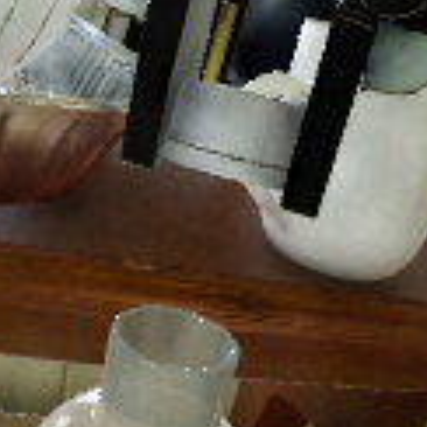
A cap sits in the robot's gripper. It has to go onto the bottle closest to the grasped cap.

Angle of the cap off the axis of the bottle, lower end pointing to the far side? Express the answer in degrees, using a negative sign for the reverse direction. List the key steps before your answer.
If it were straight, the cap would be seen about 75° from end-on
It's seen about 85° from end-on
Its tail end leans 85 - 75 = 10° to the far side, so its lower end points to the near side
So: -10
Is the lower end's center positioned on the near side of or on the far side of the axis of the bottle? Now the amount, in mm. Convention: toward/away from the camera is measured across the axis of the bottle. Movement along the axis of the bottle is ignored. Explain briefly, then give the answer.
Lower end at (227, 172), bottle at (176, 336)
Gap along the axis ≈ 33.4 mm
Pushed straight on, it lands at (186, 325)
Its miss has a component of 12.7 px to the far side
Scale that way ≈ 2.34 px/mm
Offset = 12.7 / 2.34 = 5.4 mm
So: far side, 5.4 mm
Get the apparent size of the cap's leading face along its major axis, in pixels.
141 px
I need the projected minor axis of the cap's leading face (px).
13 px
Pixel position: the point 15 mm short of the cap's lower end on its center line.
(249, 94)
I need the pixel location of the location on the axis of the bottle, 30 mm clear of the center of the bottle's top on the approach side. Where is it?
(213, 195)
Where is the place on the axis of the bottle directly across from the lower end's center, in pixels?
(218, 177)
